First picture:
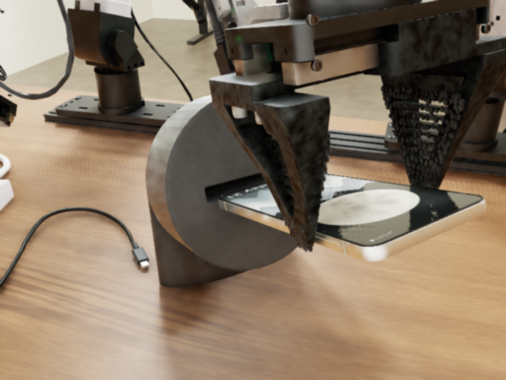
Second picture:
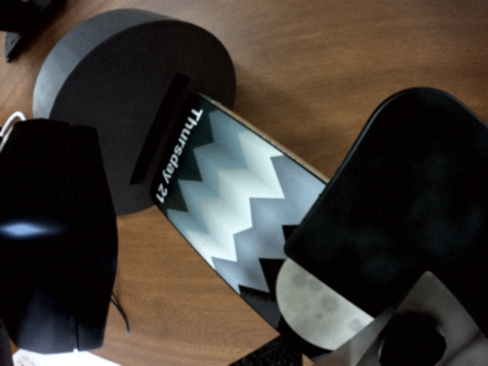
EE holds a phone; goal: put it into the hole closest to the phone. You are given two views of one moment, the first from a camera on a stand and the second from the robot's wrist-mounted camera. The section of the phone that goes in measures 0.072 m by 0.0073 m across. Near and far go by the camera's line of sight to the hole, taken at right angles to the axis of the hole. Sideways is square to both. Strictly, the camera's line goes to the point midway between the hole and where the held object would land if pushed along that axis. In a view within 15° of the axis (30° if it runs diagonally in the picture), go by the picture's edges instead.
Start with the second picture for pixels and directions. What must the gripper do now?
Twist the phone 2° clockwise, as seen from its back end. Shift the phone 2 mm towards the camera. Then slide it straight in.
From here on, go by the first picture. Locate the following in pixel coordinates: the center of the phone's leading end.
(259, 187)
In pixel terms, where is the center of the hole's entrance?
(252, 182)
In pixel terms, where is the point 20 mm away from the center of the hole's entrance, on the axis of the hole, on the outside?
(265, 186)
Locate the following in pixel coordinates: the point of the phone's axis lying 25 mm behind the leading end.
(276, 191)
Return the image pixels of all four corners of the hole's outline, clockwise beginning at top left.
(204, 187), (295, 163), (297, 178), (207, 203)
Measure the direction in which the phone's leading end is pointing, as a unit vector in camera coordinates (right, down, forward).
[-0.44, -0.11, 0.89]
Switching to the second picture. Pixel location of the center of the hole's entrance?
(156, 133)
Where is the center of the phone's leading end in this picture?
(169, 145)
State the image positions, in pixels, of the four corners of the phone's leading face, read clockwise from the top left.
(187, 93), (197, 95), (157, 190), (147, 191)
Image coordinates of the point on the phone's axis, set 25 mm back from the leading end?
(195, 170)
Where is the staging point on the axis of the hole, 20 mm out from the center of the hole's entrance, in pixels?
(174, 150)
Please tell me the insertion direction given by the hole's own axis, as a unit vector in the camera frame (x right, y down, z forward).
[-0.70, -0.60, 0.38]
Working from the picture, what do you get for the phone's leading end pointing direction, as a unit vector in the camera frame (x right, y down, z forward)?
[-0.70, -0.59, 0.40]
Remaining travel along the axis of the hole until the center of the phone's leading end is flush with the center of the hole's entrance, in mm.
13 mm
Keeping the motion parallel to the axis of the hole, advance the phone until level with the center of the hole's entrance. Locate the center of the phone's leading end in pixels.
(158, 135)
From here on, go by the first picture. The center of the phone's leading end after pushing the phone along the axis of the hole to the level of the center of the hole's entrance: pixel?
(252, 185)
